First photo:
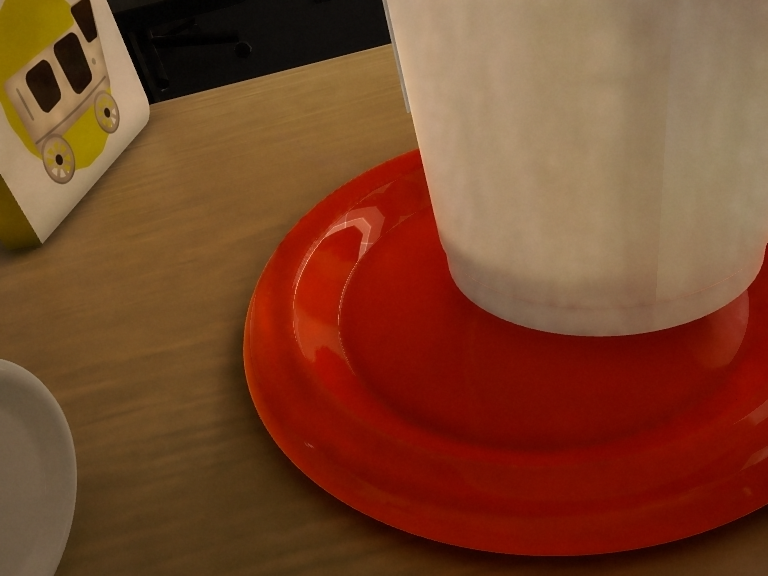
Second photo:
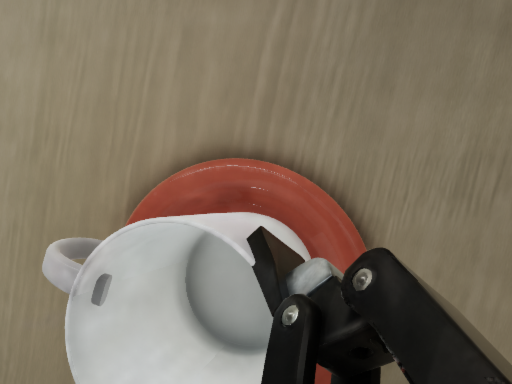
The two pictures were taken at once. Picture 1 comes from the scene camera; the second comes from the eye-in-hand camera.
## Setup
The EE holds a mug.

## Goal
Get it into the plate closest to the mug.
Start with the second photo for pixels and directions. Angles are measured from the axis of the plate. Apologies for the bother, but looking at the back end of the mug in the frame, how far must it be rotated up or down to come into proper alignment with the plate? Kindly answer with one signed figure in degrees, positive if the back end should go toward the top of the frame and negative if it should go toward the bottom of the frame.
-2°
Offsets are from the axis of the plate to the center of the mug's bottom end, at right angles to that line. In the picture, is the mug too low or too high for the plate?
It's too high in the picture.
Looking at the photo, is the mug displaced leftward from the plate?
No
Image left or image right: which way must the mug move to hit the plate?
Image left
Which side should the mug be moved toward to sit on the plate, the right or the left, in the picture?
left
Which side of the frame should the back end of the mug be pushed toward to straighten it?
Right
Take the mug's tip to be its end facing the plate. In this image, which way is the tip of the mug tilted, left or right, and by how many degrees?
Right, 4 degrees
